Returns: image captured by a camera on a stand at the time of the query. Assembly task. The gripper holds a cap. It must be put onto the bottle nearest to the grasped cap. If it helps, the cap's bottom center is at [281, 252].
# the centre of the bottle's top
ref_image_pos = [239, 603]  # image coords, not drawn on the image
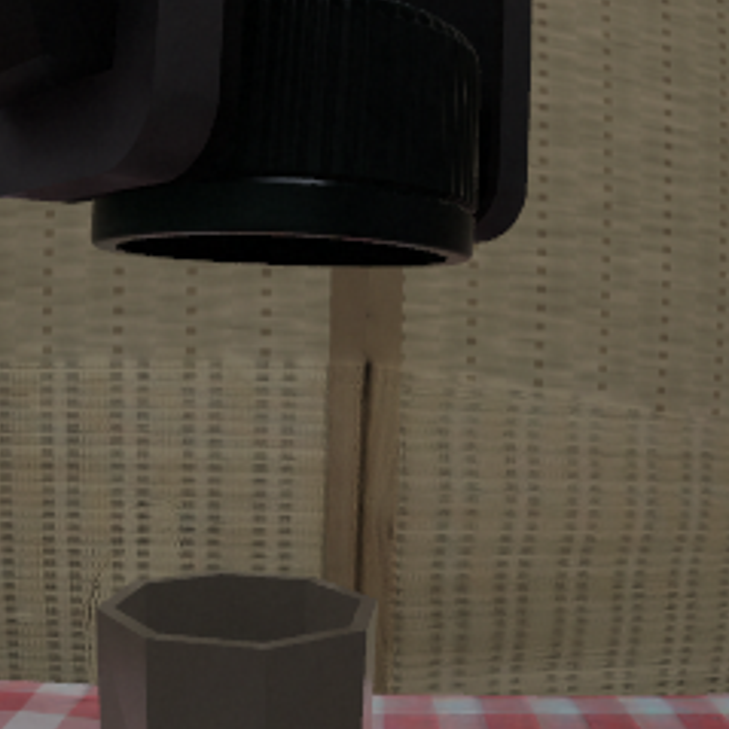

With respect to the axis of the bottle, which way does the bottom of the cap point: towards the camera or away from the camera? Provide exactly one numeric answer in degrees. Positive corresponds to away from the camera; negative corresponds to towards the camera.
1
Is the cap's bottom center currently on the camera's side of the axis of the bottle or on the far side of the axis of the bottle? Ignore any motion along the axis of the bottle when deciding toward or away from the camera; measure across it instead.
Camera's side
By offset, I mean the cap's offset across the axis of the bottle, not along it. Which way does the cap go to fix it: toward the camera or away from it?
Away from the camera, 3.4 mm.
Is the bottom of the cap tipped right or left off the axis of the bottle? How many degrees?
1° left
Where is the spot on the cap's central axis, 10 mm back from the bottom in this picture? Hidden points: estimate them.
[287, 129]
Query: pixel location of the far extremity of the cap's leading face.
[278, 265]
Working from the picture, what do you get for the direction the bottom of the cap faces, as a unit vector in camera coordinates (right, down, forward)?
[-0.05, 0.98, 0.21]
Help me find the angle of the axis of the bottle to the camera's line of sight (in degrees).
74
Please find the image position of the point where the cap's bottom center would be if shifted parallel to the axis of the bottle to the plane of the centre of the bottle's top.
[271, 615]
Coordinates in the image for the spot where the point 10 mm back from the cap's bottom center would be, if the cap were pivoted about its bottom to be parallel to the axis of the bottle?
[286, 129]
